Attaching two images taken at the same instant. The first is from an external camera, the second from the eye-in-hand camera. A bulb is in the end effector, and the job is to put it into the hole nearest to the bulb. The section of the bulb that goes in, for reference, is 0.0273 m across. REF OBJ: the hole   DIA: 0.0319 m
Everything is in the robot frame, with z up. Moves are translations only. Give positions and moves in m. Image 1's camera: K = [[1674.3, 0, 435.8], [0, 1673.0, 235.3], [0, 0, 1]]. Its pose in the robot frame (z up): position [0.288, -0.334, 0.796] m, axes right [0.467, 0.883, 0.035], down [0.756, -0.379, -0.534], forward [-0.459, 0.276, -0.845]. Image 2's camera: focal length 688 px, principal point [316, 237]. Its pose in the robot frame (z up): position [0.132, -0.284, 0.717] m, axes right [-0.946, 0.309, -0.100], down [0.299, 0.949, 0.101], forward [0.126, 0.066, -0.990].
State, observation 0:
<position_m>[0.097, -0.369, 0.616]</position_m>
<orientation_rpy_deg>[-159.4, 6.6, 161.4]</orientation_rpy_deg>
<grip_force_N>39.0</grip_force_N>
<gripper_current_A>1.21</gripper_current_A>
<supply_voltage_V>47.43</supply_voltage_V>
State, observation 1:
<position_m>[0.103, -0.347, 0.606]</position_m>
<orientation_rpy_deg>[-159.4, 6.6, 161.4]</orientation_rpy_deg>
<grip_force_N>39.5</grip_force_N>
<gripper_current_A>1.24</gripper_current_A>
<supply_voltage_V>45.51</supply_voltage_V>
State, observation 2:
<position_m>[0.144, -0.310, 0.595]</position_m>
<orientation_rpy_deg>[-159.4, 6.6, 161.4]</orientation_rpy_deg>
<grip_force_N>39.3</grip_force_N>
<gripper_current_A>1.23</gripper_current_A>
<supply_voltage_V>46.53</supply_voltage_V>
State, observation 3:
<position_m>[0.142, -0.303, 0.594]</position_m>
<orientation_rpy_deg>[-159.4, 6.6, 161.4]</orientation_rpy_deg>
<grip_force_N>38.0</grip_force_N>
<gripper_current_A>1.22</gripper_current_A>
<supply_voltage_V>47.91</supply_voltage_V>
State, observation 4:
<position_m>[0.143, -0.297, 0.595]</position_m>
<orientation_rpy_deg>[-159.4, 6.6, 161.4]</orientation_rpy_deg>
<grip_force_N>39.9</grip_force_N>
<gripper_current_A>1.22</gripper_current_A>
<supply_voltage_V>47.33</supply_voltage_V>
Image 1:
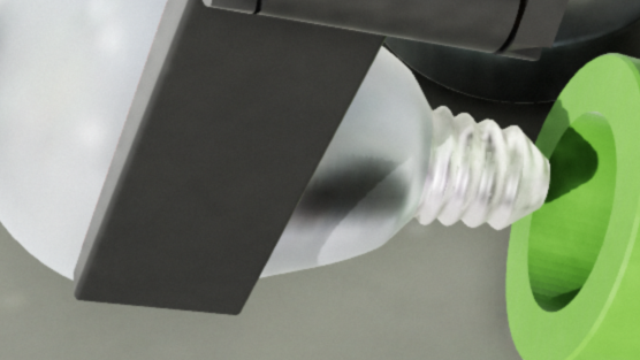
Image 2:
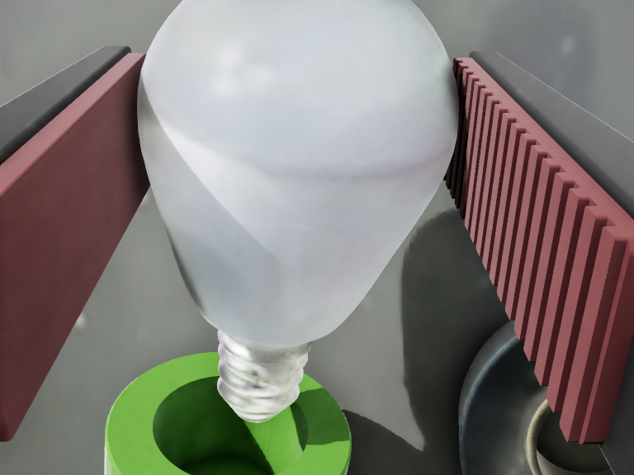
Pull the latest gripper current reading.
1.22 A
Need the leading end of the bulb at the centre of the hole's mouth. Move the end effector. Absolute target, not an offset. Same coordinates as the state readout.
[0.148, -0.296, 0.594]
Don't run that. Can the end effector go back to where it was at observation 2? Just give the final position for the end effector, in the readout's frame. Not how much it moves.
[0.144, -0.310, 0.595]
